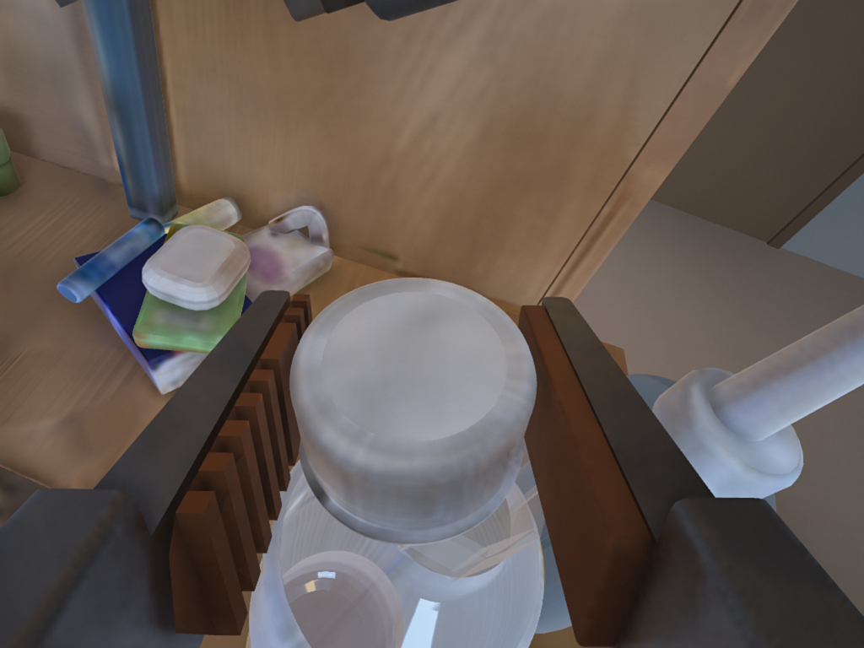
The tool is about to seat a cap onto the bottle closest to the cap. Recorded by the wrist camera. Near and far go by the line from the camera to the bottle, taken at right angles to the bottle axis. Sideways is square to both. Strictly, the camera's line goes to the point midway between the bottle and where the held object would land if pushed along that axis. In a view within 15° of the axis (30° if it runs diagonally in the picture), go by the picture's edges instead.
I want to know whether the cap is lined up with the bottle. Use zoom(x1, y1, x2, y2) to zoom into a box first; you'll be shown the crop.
zoom(150, 118, 680, 648)
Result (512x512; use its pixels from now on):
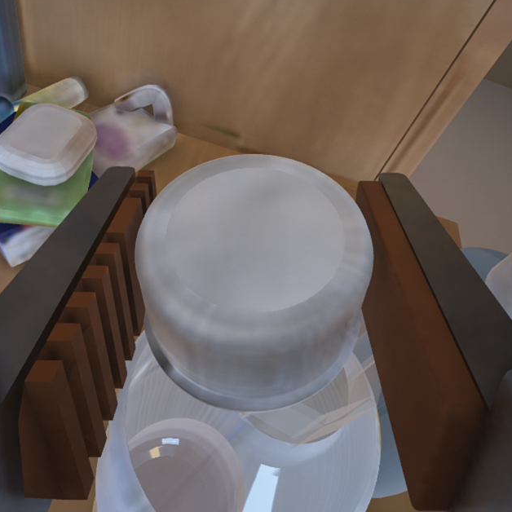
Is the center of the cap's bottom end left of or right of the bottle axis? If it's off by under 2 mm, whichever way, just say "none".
Left
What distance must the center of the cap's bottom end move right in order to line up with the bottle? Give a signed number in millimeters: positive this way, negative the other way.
11.0
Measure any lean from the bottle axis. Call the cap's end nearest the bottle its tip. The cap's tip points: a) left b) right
b
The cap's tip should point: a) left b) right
a
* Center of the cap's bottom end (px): [253, 302]
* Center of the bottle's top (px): [318, 340]
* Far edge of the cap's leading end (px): [307, 232]
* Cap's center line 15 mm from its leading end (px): [255, 240]
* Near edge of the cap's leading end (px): [183, 392]
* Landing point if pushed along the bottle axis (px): [242, 320]
